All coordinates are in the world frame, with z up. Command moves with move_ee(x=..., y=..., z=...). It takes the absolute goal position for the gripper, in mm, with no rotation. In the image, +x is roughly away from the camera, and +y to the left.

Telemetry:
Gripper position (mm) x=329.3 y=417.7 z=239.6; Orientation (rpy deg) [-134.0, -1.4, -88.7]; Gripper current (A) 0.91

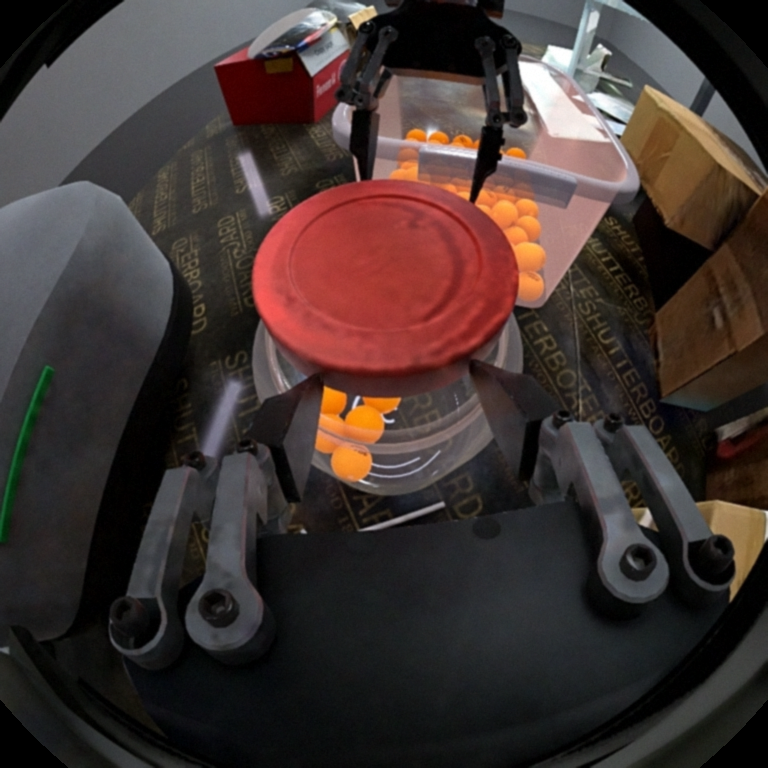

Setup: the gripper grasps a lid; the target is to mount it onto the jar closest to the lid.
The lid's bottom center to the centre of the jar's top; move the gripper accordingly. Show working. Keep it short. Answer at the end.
Now at x=329.3 y=417.7 z=239.6
Move by x=-8.4 y=0.5 z=-17.9
x: 329.3 - 8.4 = 320.9
y: 417.7 + 0.5 = 418.2
z: 239.6 - 17.9 = 221.7
Answer: move_ee(x=320.9, y=418.2, z=221.7)
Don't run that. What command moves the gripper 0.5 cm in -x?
move_ee(x=324.3, y=417.7, z=239.6)
